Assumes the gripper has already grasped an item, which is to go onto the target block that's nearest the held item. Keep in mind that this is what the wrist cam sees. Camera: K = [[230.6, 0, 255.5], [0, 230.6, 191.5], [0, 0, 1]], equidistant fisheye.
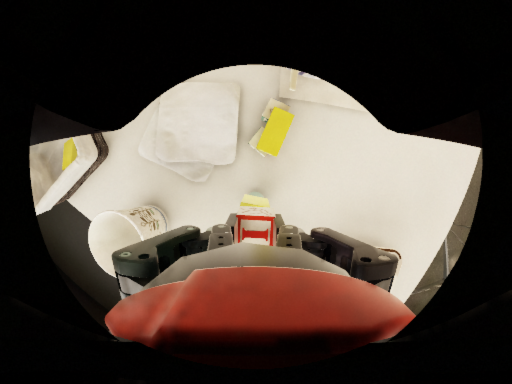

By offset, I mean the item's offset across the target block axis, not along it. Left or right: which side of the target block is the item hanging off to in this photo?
right
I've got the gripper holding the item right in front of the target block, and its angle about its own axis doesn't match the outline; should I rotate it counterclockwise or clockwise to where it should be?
Rotate it 9° clockwise.
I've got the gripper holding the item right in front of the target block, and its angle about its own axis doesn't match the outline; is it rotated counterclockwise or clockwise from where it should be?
It's rotated 9° counterclockwise from where it should be.
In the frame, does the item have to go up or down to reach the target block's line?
It has to go down in the frame.
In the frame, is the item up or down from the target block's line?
It's up from the line in the frame.
